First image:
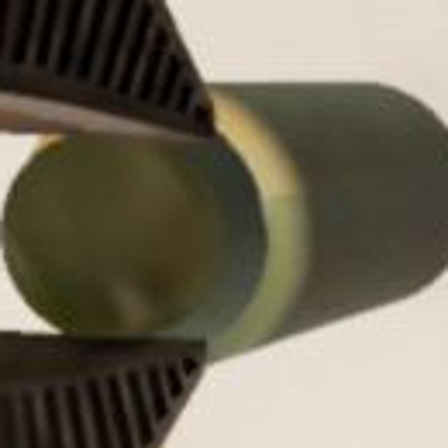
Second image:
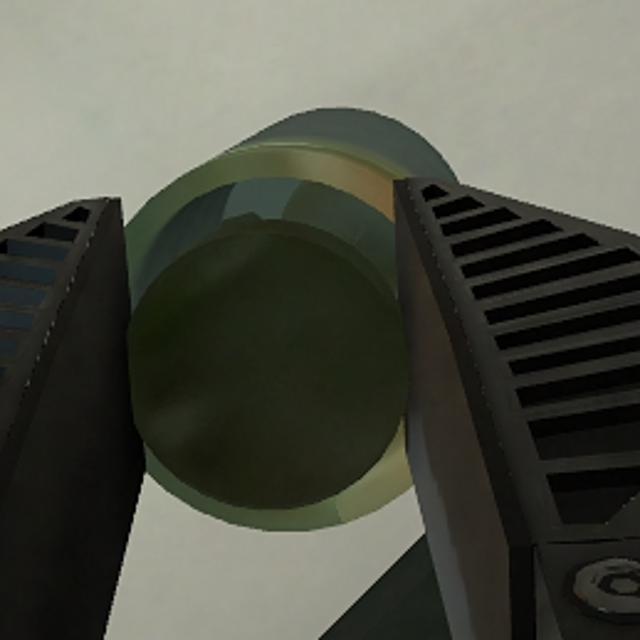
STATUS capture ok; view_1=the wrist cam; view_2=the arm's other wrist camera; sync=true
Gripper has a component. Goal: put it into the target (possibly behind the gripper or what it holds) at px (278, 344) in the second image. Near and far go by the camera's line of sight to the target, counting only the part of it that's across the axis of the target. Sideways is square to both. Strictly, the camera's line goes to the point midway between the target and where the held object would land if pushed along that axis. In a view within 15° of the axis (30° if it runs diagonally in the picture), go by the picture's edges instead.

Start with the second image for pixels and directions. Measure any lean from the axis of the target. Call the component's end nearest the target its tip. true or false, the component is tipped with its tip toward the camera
true
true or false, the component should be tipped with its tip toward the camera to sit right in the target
false
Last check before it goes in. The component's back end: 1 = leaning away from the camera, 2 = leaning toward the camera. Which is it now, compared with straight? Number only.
1
